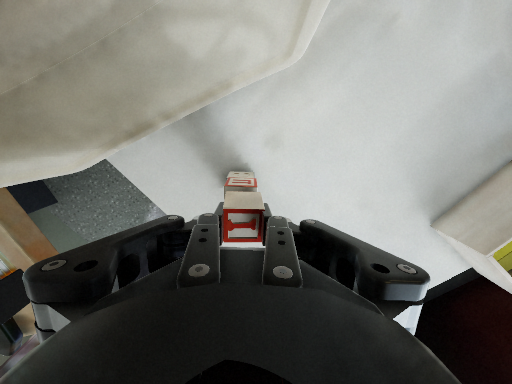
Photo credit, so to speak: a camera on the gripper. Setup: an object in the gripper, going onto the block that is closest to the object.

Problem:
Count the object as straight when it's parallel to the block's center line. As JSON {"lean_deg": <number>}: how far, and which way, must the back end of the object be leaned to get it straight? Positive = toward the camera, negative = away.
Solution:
{"lean_deg": 5}
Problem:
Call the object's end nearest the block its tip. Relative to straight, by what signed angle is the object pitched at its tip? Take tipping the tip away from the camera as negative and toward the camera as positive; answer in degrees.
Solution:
+5°
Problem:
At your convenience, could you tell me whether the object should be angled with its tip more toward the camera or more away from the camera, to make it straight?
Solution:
Away
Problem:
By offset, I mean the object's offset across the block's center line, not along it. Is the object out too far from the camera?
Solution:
Yes
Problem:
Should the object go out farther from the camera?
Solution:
No
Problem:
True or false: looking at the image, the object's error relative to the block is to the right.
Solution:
True
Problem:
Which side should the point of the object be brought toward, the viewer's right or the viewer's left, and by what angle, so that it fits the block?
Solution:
The viewer's right, 4°
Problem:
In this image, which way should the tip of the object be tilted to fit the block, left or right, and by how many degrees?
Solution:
Right, 4 degrees
